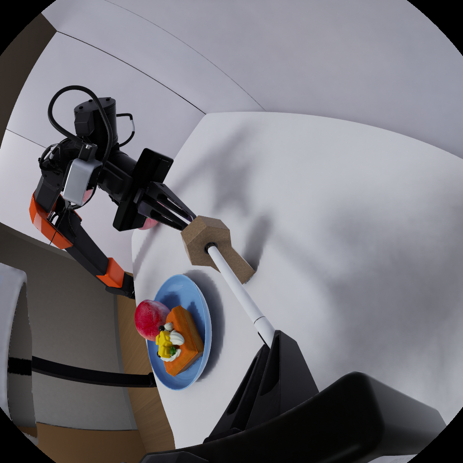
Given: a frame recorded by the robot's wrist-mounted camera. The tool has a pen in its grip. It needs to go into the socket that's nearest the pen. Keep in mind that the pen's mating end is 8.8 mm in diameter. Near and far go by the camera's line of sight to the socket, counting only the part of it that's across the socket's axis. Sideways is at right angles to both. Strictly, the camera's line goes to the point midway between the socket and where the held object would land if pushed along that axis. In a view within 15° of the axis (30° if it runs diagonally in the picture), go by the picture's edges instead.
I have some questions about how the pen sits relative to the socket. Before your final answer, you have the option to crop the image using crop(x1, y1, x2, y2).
crop(140, 190, 240, 290)
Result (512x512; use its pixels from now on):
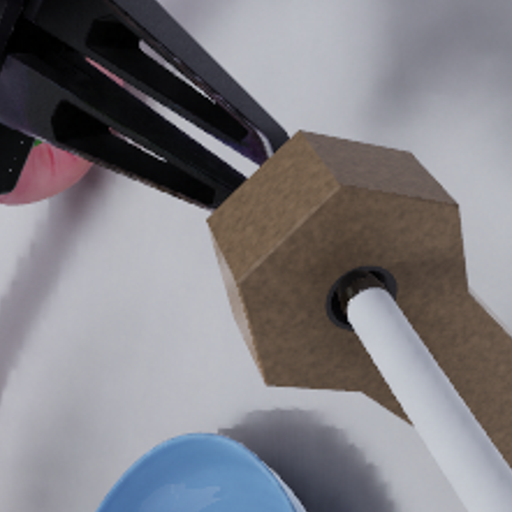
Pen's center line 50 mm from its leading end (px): (470, 461)
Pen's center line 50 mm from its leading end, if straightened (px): (471, 455)
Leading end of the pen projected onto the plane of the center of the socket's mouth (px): (345, 271)
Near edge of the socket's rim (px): (347, 277)
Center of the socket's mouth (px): (361, 298)

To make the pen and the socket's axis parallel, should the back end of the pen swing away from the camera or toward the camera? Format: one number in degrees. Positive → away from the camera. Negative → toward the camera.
-1.1
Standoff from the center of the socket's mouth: 3.4 mm
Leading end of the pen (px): (351, 280)

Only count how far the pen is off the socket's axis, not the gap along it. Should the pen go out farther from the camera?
Yes

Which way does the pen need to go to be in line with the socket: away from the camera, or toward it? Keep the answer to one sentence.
It needs to go away from the camera.
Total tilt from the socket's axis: 1.3 deg
